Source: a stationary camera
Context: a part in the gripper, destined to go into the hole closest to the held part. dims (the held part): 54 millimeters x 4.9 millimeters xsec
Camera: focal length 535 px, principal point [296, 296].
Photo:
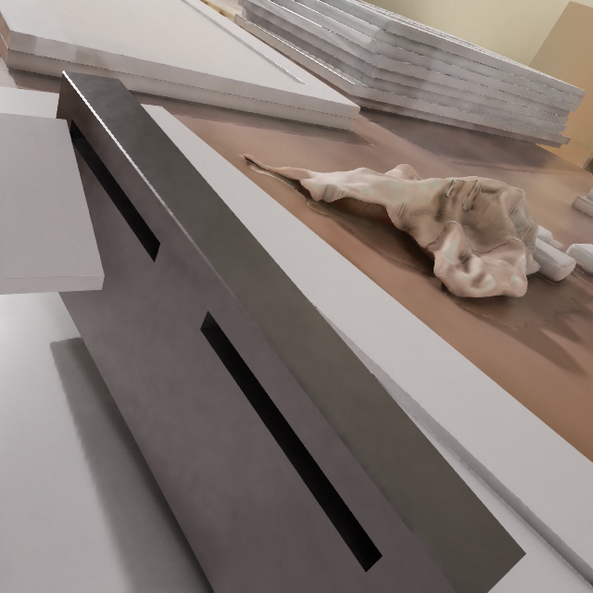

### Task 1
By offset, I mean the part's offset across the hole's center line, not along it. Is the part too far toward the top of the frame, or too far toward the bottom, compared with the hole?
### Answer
Too far toward the bottom
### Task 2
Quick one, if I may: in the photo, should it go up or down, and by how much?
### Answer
Up, 2.9 mm
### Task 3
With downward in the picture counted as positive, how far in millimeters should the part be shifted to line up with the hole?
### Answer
-2.9 mm
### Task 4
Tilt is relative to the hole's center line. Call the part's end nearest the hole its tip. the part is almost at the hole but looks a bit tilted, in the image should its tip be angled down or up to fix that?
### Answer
its tip should be angled up.
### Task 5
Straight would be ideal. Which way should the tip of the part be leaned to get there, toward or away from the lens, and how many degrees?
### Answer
Away from the lens, 11°
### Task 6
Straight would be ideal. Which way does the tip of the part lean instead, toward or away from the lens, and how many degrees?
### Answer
Toward the lens, 11°
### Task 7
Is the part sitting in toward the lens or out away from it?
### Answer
in
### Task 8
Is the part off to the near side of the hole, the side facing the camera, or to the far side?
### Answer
near
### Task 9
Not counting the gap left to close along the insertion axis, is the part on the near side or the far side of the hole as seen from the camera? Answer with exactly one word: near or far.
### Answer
near
